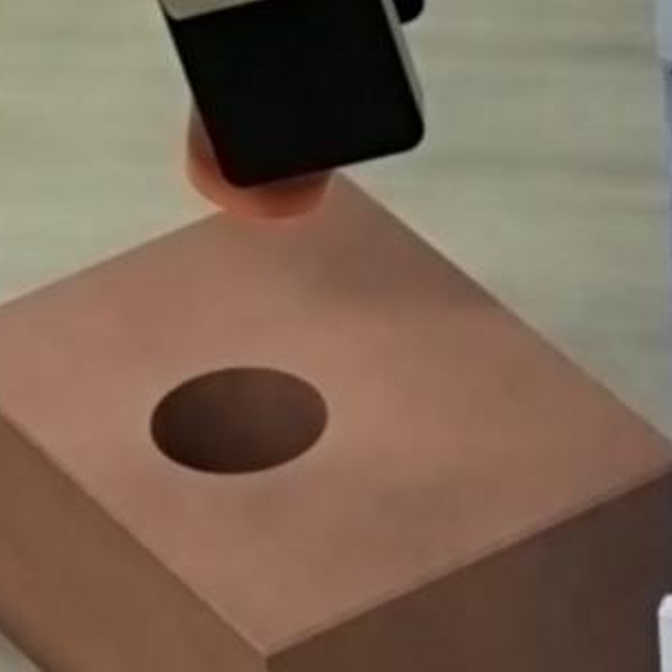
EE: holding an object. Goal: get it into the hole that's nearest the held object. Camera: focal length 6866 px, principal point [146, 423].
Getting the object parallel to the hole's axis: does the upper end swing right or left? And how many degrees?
15° left

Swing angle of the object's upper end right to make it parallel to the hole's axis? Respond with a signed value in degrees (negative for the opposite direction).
-15

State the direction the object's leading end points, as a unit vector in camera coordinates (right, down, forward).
[-0.17, 0.79, 0.59]

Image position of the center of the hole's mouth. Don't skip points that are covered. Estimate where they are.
[238, 420]

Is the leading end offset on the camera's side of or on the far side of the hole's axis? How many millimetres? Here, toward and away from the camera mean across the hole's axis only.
10.0 mm to the far side

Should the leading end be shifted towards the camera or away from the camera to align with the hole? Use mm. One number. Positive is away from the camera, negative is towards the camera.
-10.0

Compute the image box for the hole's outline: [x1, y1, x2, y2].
[149, 367, 328, 474]

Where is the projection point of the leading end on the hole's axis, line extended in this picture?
[220, 234]

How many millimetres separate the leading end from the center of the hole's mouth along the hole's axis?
24.1 mm

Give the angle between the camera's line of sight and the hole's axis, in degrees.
54

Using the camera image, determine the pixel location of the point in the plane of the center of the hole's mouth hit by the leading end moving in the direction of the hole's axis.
[273, 361]

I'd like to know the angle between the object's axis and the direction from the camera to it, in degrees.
56

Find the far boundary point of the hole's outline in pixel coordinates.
[234, 367]

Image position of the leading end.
[256, 176]
